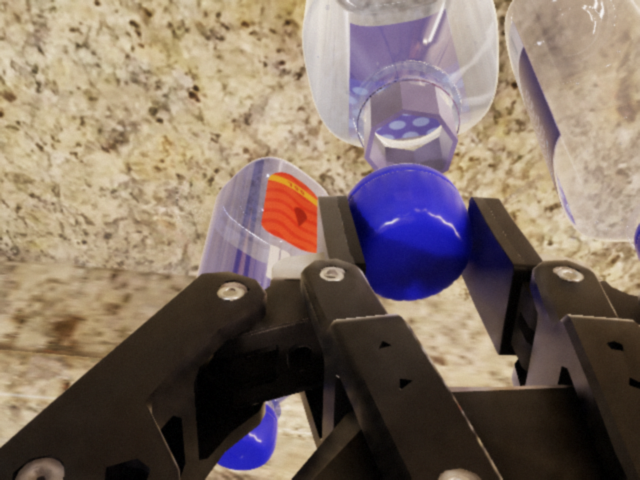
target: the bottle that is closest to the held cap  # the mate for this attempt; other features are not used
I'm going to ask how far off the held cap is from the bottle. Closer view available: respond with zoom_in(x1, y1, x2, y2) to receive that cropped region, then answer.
zoom_in(290, 60, 530, 300)
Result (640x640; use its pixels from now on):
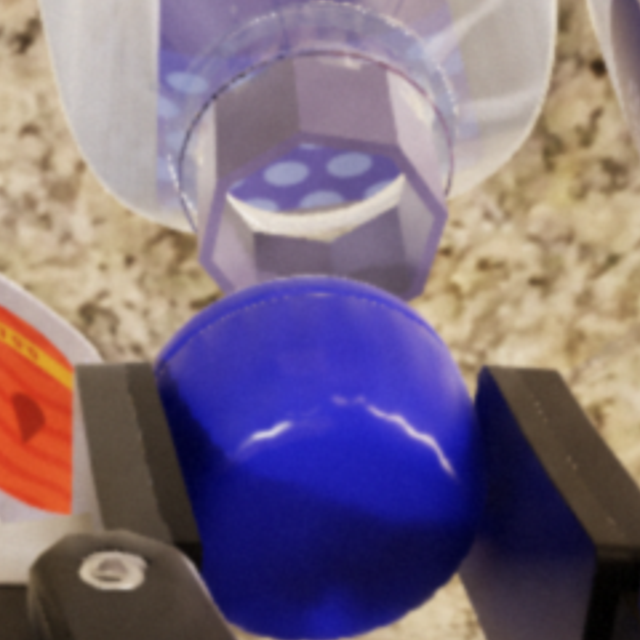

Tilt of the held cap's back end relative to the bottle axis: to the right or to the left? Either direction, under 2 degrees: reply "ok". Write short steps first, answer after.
Leading end at (294, 405)
20 mm back along its center line: (326, 535)
If it were straight, that would be at (305, 546)
The difference has a component of 21.4 px to the right
At about 11.33 px/mm, that's 21.4 / 11.33 = 1.9 mm
Its back end leans asin(1.9 / 20) = 5° that way, so its leading end points to the left
So: Right

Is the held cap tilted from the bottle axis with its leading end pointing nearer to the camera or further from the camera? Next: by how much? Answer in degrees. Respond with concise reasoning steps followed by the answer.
If it were straight, the held cap would be seen about 39° from end-on
It's seen about 36° from end-on
Its back end leans 39 - 36 = 3° nearer to the camera, so its leading end points further from the camera
So: Further, 3 degrees

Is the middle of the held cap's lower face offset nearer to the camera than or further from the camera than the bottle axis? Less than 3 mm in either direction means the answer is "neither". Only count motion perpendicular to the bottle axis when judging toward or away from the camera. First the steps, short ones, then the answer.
Leading end at (294, 405), bottle at (321, 239)
Gap along the axis ≈ 24.4 mm
Pushed straight on, it lands at (283, 262)
Its miss has a component of 19.0 px further from the camera
Scale that way ≈ 7.78 px/mm
Offset = 19.0 / 7.78 = 2.4 mm
So: neither

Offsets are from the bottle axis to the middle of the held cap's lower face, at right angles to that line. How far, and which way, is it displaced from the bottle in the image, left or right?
4.3 mm left
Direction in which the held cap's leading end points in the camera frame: [-0.05, -0.61, 0.79]
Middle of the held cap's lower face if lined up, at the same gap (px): (337, 381)
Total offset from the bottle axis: 5.0 mm
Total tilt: 6 degrees
